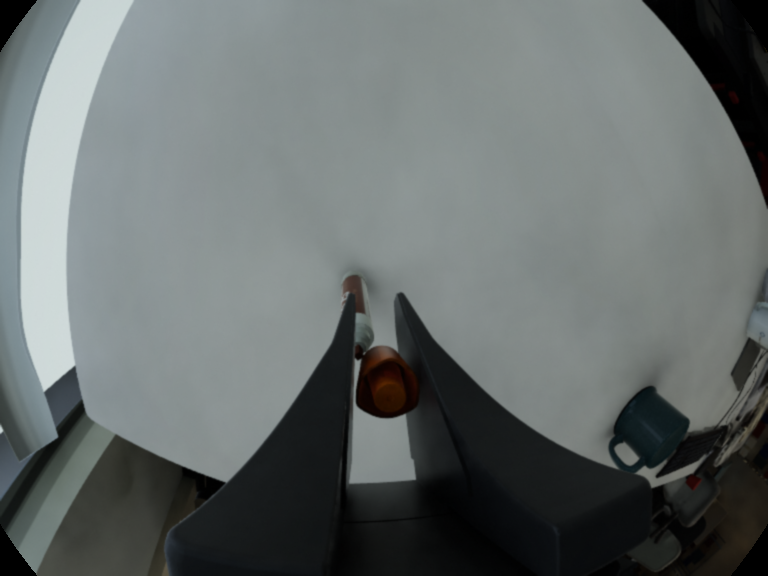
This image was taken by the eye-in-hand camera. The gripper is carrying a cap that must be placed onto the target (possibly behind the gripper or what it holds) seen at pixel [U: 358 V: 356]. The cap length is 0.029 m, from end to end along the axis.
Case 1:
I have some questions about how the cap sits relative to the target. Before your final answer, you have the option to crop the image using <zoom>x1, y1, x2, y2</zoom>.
<zoom>330, 280, 490, 440</zoom>
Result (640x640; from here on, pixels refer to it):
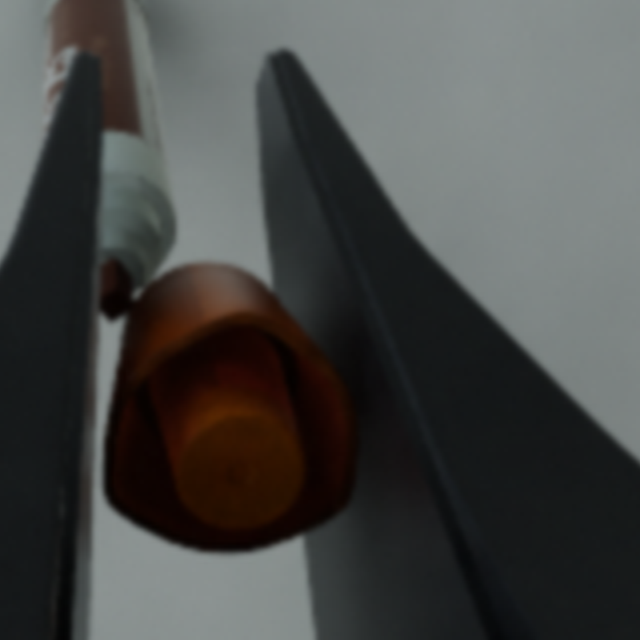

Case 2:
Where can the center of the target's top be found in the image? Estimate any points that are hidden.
(114, 306)

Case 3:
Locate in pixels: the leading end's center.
(205, 341)

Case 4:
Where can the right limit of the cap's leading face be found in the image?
(288, 329)

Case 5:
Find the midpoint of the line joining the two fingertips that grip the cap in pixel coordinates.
(173, 68)

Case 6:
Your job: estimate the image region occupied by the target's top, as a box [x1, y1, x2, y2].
[91, 286, 137, 325]

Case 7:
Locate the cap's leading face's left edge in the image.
(121, 351)

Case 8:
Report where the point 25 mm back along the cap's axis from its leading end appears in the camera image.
(234, 452)

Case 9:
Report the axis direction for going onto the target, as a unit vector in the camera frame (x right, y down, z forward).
[-0.11, -0.31, 0.94]

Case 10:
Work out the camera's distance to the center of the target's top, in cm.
14.0 cm

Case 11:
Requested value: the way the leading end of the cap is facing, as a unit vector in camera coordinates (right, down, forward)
[-0.09, -0.08, 0.99]

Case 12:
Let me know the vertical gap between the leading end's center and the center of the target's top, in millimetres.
24.1 mm

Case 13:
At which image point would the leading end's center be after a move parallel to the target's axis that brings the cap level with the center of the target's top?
(182, 221)

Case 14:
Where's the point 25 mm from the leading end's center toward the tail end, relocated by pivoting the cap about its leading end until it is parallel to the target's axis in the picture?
(240, 518)

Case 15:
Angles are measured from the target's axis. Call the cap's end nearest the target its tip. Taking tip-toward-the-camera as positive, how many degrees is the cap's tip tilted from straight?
-14 degrees

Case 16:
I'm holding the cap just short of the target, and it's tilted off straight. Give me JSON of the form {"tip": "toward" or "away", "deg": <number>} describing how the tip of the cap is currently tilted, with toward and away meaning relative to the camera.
{"tip": "away", "deg": 14}

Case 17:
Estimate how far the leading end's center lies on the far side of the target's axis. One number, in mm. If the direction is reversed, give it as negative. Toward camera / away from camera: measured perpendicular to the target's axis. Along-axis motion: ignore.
-9.6

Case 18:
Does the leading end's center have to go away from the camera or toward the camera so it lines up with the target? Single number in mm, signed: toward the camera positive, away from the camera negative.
-9.6
